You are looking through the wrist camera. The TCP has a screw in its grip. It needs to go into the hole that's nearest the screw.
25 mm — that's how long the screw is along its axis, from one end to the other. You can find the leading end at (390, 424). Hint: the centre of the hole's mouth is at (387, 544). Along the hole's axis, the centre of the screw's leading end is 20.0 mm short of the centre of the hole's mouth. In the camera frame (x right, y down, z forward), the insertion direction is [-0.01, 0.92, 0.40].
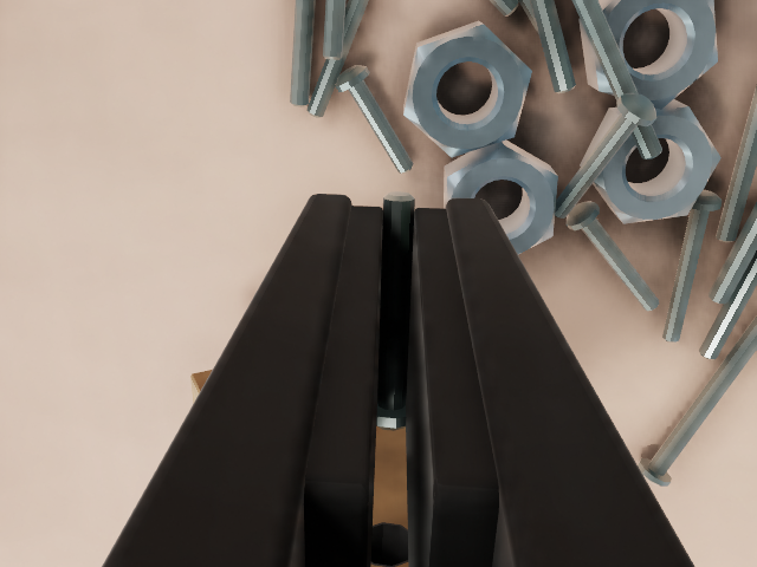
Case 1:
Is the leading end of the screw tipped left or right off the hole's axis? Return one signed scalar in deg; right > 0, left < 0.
-1
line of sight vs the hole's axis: 47°

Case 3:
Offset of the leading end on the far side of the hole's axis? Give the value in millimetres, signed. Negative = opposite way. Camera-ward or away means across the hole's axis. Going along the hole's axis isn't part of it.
-3.8

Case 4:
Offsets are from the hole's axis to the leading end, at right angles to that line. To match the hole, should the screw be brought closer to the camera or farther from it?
Farther
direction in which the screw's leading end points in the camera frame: [-0.03, 0.95, 0.32]

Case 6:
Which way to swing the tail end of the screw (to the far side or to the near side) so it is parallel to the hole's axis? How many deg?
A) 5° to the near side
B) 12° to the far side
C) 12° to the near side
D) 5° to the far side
A

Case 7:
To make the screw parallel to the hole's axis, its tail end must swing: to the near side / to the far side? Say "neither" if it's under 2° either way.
near side
